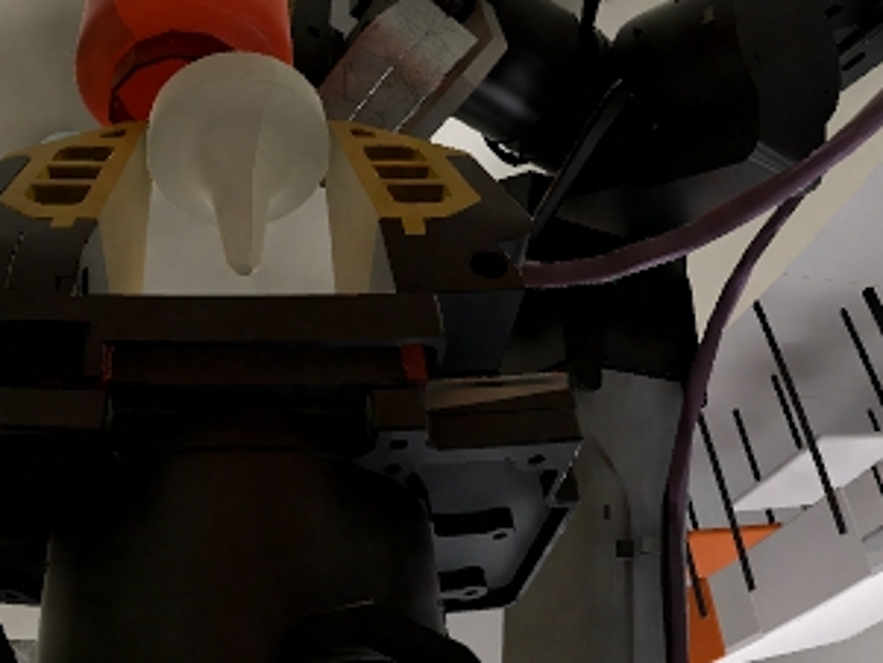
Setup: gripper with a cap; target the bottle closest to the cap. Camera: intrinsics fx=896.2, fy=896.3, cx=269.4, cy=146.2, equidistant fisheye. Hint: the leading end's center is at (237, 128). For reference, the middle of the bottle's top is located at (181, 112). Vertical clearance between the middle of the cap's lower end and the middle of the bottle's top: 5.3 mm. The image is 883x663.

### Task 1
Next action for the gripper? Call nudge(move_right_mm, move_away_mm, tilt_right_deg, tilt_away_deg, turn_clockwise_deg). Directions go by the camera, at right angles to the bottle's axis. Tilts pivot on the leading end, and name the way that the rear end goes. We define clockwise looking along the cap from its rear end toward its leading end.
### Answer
nudge(-12.9, 0.4, -1, 11, 0)
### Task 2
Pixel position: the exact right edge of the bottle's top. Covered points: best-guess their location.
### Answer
(255, 114)
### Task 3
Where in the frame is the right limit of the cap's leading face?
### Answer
(324, 129)
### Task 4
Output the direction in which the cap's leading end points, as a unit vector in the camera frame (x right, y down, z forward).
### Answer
[-0.06, -0.55, 0.84]
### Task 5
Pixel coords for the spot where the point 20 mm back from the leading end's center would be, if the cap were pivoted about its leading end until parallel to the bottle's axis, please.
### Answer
(238, 192)
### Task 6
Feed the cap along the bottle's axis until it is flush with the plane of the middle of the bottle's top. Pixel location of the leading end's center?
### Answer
(236, 112)
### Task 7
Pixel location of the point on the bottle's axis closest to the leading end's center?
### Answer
(180, 128)
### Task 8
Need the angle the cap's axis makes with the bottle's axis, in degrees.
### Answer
11°
